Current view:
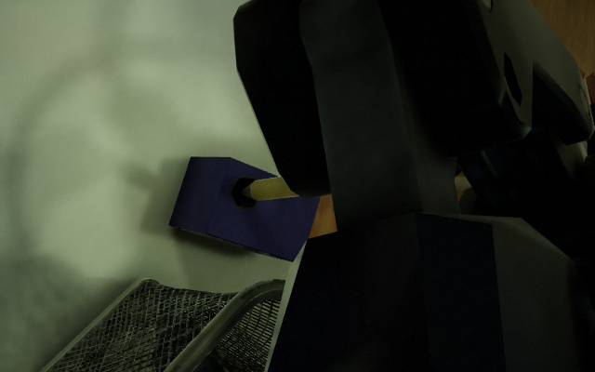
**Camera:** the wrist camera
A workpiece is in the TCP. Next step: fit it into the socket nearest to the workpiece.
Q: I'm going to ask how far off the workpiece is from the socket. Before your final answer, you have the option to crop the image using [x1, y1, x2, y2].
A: [200, 140, 300, 240]
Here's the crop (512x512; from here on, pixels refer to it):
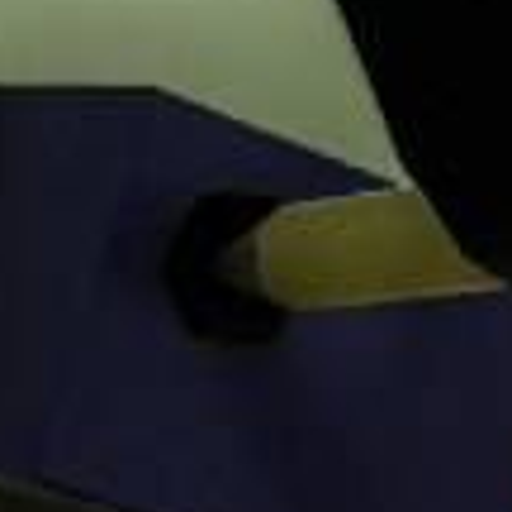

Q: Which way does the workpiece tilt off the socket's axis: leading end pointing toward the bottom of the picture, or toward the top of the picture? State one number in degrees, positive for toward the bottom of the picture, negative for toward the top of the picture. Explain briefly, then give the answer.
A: Leading end at (208, 269)
20 mm back along its center line: (371, 248)
If it were straight, that would be at (340, 283)
The difference has a component of 38.1 px toward the top of the picture
At about 14.02 px/mm, that's 38.1 / 14.02 = 2.7 mm
Its tail end leans asin(2.7 / 20) = 8° that way, so its leading end points toward the bottom of the picture
Answer: +8

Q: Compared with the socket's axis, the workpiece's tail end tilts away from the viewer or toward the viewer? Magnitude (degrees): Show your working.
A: Leading end at (208, 269)
20 mm back along its center line: (371, 248)
If it were straight, that would be at (340, 283)
The difference has a component of 29.4 px away from the viewer
At about 11.95 px/mm, that's 29.4 / 11.95 = 2.5 mm
Its tail end leans asin(2.5 / 20) = 7° that way, so its leading end points toward the viewer
Answer: 7° away

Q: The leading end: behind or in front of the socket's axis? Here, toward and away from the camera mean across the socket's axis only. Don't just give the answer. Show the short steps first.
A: Leading end at (208, 269), socket at (236, 270)
Gap along the axis ≈ 0.9 mm
Pushed straight in, it lands at (203, 269)
Its miss has a component of 33.4 px toward the viewer
Scale that way ≈ 11.43 px/mm
Offset = 33.4 / 11.43 = 2.9 mm
Answer: In front
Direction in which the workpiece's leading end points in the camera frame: [-0.65, 0.08, 0.75]
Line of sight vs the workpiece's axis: 36°
